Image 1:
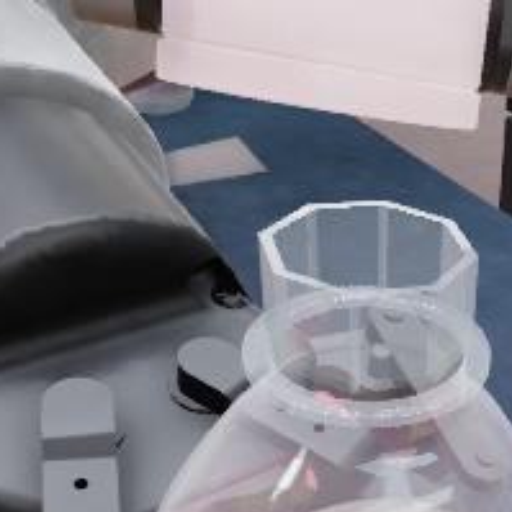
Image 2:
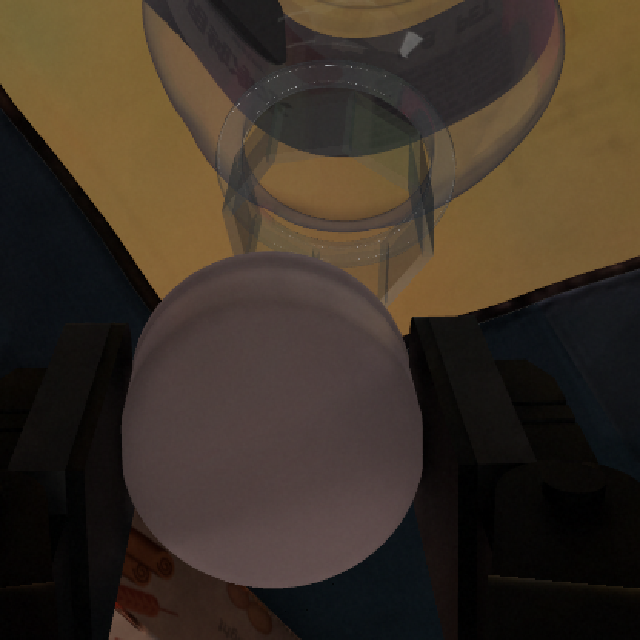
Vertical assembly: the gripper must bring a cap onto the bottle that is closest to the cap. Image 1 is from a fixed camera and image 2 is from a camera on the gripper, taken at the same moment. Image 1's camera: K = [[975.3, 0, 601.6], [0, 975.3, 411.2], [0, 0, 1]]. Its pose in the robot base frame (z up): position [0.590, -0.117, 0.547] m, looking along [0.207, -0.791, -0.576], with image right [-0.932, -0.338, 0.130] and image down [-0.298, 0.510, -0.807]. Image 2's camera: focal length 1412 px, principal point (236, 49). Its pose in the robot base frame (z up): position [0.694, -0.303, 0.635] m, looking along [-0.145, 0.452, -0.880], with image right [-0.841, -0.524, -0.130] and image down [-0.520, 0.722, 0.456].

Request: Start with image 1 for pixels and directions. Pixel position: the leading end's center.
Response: (323, 103)
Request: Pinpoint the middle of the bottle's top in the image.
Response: (370, 244)
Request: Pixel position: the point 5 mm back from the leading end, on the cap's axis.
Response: (327, 53)
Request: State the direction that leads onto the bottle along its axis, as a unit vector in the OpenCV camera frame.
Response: [-0.13, 0.81, 0.58]
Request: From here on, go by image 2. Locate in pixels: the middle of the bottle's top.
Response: (327, 234)
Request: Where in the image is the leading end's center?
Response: (271, 384)
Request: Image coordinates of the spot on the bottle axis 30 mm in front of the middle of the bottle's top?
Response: (306, 397)
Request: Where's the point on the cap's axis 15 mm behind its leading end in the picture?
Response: (271, 443)
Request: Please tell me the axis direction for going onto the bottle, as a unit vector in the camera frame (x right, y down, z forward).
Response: [0.13, -0.46, 0.88]
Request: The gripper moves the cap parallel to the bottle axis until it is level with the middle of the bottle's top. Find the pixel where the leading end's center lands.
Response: (288, 280)
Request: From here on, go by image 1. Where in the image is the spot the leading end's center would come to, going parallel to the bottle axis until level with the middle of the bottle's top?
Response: (329, 272)
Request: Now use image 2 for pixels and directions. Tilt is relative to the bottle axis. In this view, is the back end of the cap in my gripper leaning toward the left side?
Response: No
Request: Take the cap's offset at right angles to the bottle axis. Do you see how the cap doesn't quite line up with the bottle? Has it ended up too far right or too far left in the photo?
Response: It's ended up too far left.
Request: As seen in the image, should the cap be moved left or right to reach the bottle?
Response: Right
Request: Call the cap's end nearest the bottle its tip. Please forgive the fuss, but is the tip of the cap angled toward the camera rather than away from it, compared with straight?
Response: No
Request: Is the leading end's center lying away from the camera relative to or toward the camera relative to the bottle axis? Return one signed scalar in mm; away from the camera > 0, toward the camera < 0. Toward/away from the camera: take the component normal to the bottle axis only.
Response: 8
